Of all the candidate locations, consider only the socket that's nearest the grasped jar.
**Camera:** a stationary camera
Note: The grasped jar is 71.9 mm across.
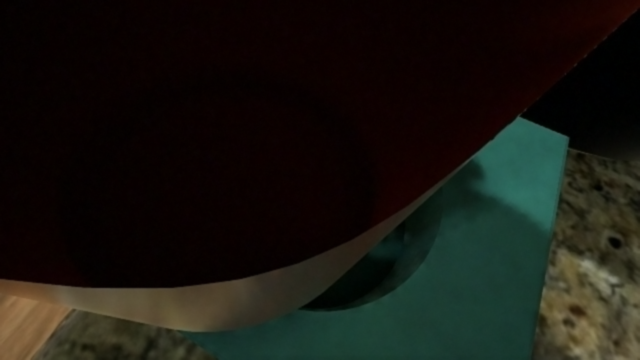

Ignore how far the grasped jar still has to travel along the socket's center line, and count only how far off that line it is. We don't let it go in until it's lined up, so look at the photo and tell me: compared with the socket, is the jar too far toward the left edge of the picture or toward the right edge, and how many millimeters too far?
Toward the left edge, 22.9 mm
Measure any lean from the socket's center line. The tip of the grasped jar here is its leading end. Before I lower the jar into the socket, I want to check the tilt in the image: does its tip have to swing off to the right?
Yes
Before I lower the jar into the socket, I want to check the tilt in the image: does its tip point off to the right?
No
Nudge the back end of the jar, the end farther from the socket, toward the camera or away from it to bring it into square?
Toward the camera
